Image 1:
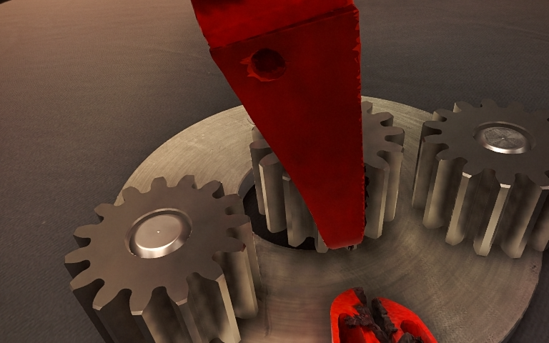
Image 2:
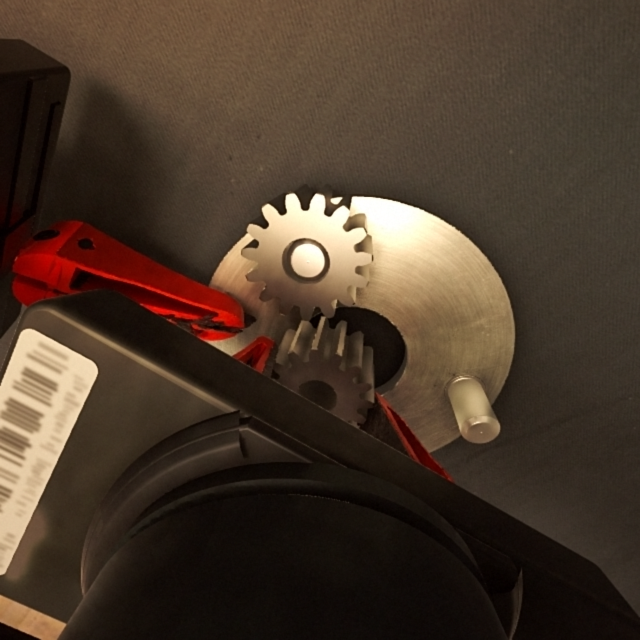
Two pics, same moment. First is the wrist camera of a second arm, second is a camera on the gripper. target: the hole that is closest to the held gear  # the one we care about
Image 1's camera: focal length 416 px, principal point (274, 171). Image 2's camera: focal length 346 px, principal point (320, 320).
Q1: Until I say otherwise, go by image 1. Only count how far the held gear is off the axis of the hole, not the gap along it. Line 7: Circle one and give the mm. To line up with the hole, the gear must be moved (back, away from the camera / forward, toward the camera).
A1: Back, away from the camera, 9.2 mm
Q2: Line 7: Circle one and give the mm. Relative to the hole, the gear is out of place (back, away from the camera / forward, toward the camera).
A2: Forward, toward the camera, 9.2 mm
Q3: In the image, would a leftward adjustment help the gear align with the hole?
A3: Yes
